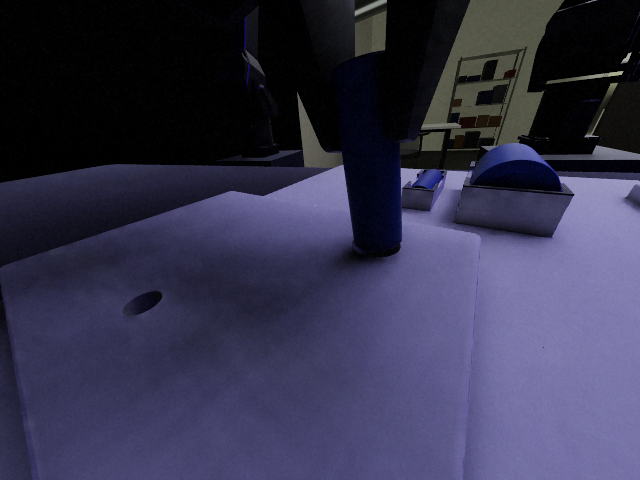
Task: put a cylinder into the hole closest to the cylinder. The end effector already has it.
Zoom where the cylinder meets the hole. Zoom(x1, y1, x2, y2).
zoom(250, 40, 590, 380)
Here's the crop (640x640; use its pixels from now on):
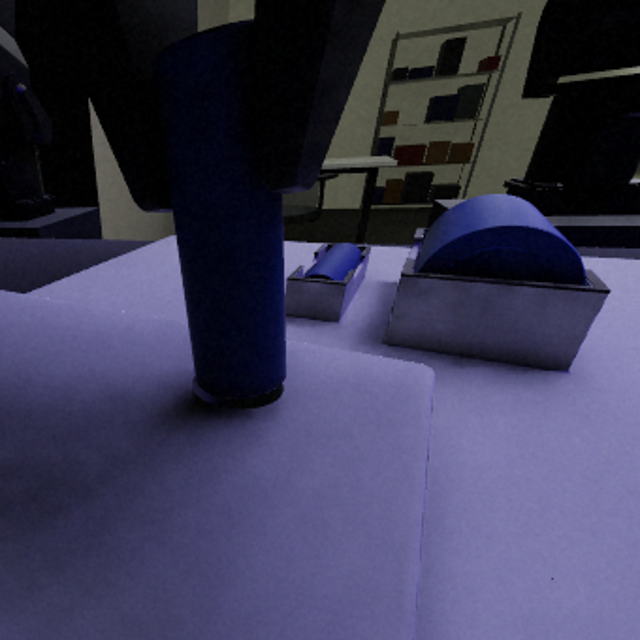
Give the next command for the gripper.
Tilt the cylinder's tail end 8° to the right, pivoting on its bottom. Shift the cylinder 0.6 mm to the left and 2.0 mm further from the camera. Then guide it straight in.
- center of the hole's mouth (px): [236, 383]
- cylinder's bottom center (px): [239, 377]
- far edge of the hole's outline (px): [238, 363]
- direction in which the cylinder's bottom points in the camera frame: [0.19, 0.88, 0.44]
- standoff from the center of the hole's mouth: 2.6 mm
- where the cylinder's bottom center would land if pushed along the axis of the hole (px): [239, 389]
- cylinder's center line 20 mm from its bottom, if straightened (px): [247, 268]
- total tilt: 8°
